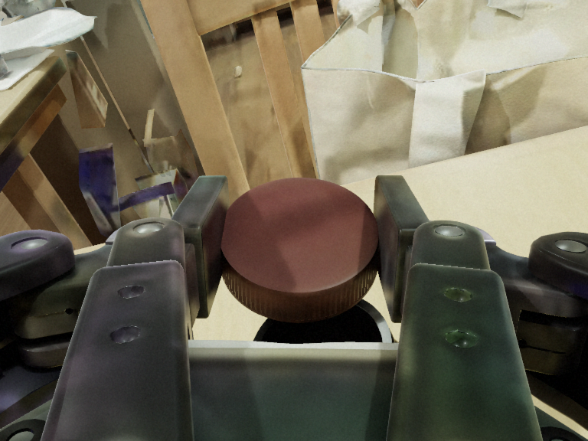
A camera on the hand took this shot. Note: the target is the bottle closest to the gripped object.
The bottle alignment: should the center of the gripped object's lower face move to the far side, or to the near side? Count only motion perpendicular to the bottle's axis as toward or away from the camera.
near side
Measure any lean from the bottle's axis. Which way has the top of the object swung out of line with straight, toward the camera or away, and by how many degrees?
Toward the camera, 9°
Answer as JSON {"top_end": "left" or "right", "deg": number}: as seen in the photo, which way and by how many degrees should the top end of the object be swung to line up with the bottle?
{"top_end": "left", "deg": 12}
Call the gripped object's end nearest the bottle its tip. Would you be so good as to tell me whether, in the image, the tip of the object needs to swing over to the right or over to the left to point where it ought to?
It needs to swing 12° over to the right.
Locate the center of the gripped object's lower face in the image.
(298, 256)
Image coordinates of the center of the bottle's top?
(318, 346)
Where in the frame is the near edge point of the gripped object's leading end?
(319, 321)
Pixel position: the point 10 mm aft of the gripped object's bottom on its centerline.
(298, 230)
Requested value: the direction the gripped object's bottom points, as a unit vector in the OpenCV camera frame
[0.01, 0.71, 0.71]
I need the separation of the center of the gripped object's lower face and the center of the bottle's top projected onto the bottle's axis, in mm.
9 mm
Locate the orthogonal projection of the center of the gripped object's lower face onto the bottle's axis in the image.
(309, 322)
